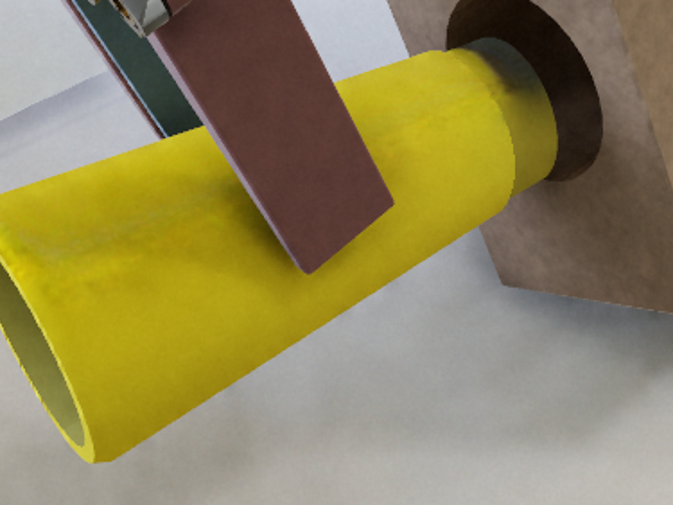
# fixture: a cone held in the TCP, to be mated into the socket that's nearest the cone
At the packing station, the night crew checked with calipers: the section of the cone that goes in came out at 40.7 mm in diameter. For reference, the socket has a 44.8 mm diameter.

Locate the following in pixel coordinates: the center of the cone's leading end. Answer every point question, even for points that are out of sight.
(508, 111)

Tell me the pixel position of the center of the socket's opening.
(521, 88)

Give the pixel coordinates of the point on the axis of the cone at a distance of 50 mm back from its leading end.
(310, 206)

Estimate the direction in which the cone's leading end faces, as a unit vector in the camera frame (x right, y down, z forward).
[0.83, -0.46, 0.32]

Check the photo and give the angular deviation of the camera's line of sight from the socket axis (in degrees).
54°

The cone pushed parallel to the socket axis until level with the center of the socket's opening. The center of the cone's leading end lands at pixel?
(525, 98)

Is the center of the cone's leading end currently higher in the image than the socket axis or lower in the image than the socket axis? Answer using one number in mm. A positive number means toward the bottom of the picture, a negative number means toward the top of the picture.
2

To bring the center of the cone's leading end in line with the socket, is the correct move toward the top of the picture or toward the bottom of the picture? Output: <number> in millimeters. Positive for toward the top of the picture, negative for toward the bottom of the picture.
2

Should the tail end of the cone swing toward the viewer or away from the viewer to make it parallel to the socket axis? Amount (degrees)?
toward, 3°

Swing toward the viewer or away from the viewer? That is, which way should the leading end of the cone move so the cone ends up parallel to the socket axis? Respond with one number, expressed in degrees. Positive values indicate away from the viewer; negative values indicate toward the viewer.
3

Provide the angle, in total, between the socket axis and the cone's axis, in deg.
9°
